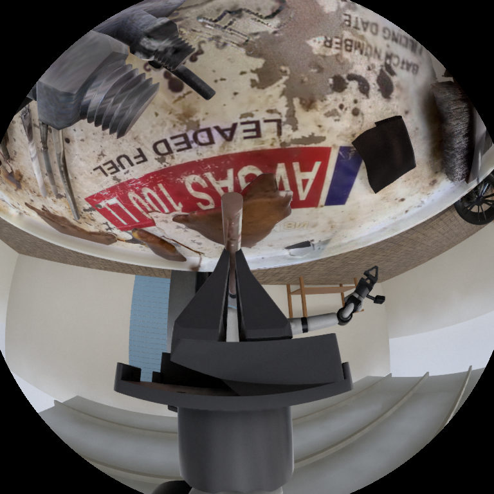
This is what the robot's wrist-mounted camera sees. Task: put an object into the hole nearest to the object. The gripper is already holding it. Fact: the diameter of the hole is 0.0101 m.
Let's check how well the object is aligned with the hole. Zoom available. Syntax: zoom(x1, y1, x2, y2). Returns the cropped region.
zoom(180, 250, 280, 350)
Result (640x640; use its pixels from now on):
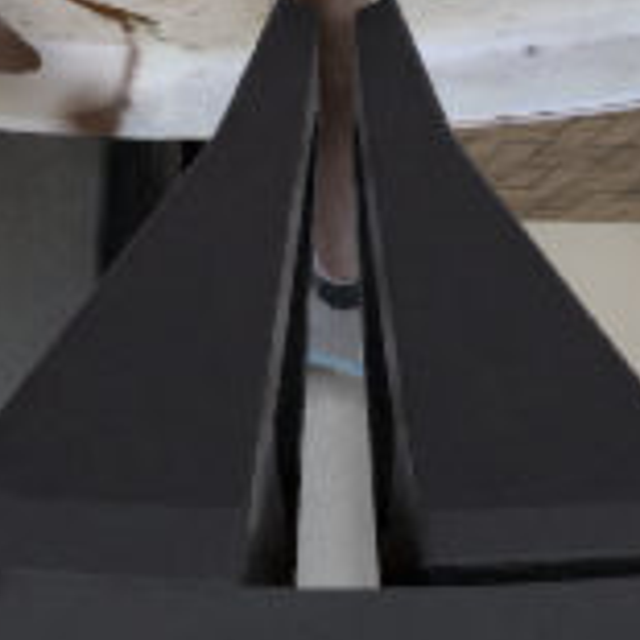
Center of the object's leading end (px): (342, 261)
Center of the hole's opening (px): (344, 280)
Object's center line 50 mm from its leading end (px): (338, 72)
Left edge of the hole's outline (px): (313, 279)
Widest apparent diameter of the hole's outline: 61 px
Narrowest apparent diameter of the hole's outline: 58 px
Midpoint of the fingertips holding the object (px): (337, 1)
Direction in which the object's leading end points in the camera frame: [-0.05, 0.65, 0.76]
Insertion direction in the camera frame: [-0.06, 0.44, 0.90]
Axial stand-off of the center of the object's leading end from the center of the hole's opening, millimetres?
Hard to tell when looking along the axis: about 4 to 25 mm. A side view would settle it.
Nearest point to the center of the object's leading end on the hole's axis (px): (343, 263)
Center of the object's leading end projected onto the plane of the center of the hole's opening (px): (343, 278)
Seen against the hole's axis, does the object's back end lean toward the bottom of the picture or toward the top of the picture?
Up
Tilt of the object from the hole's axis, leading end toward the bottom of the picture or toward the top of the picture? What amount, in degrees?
Down, 14°
